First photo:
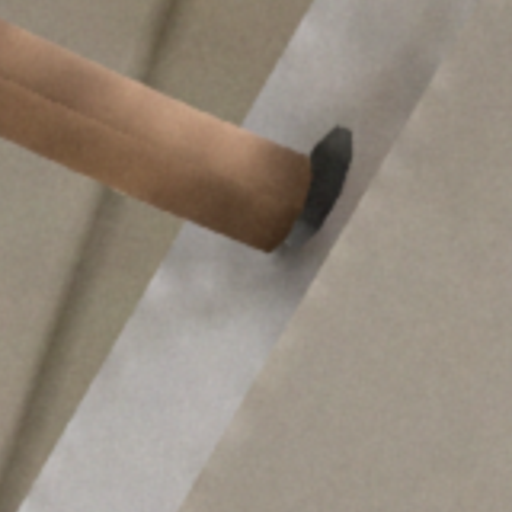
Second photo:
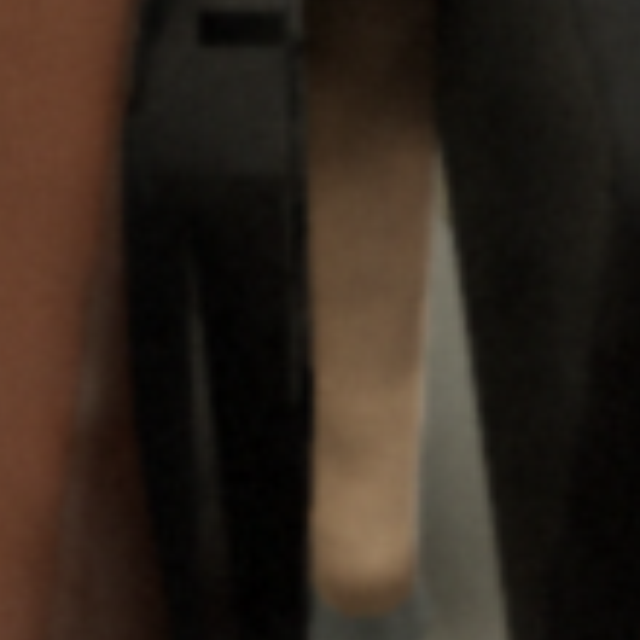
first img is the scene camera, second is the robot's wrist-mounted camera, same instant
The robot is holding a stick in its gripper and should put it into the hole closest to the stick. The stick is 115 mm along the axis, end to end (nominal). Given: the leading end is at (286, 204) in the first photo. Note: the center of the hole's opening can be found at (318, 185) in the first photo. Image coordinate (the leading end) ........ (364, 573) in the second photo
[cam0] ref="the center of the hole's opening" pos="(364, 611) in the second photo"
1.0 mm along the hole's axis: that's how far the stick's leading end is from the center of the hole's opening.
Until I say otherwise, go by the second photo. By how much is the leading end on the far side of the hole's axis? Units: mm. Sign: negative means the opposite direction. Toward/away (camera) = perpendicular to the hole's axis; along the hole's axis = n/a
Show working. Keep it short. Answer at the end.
The second photo: leading end at (364, 573), hole at (364, 611)
The first photo: leading end at (286, 204), hole at (318, 185)
Let g be the gap along the axis, d the offset away from the second photo's camera, and s the offset to the right in the second photo
s ≈ 0.0 mm
In the second photo it looks 2.7 mm out along the axis: 0.53 g + 0.85 d = 2.7
In the first photo it looks 1.4 mm out along the axis: 0.94 g + 0.2 d + 0.28 s = 1.4
Solving: g = 0.9 mm, d = 2.6 mm
=> +2.6

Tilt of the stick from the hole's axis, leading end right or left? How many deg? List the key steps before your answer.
Leading end at (364, 573)
30 mm back along its center line: (365, 258)
If it were straight, that would be at (357, 267)
The difference has a component of 8.5 px right
At about 18.62 px/mm, that's 8.5 / 18.62 = 0.5 mm
Its back end leans asin(0.5 / 30) = 1° that way, so its leading end points left
=> left, 1°

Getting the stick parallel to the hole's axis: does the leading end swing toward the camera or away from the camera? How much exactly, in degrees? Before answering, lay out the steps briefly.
Leading end at (364, 573)
30 mm back along its center line: (365, 258)
If it were straight, that would be at (357, 267)
The difference has a component of 8.6 px away from the camera
At about 12.62 px/mm, that's 8.6 / 12.62 = 0.7 mm
Its back end leans asin(0.7 / 30) = 1° that way, so its leading end points toward the camera
=> away, 1°
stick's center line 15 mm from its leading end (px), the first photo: (93, 120)
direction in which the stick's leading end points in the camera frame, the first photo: [0.88, 0.38, 0.28]
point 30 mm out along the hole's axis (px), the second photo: (357, 313)
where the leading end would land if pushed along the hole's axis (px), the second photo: (364, 581)
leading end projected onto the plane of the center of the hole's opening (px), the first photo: (298, 210)

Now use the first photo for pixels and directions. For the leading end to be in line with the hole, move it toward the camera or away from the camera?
toward

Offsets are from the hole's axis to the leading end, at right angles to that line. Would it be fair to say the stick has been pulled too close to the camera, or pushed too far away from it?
pushed
